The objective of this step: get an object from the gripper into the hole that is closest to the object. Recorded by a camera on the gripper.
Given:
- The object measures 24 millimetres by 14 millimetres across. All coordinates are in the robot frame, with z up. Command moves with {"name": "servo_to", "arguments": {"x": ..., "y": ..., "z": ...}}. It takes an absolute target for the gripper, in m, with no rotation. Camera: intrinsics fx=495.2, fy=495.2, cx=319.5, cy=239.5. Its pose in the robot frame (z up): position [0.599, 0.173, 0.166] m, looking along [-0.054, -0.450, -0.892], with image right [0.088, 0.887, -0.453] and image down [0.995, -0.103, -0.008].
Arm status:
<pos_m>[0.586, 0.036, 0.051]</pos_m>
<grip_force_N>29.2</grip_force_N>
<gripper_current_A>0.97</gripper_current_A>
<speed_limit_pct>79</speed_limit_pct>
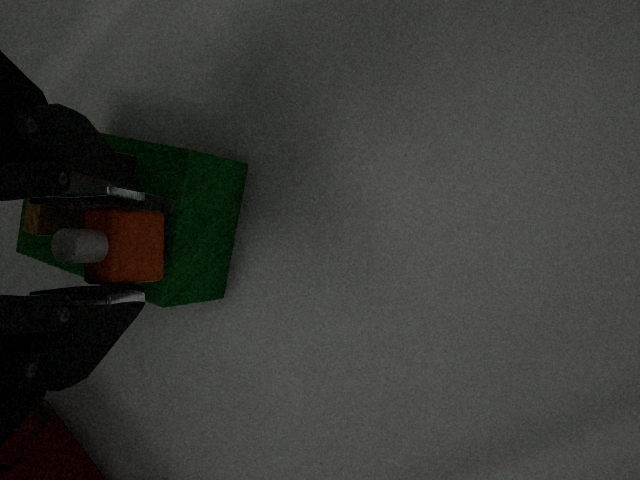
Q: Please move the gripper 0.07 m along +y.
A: {"name": "servo_to", "arguments": {"x": 0.586, "y": 0.106, "z": 0.051}}

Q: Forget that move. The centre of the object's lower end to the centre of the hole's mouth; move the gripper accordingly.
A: {"name": "servo_to", "arguments": {"x": 0.581, "y": 0.033, "z": 0.048}}

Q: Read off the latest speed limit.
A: 79%
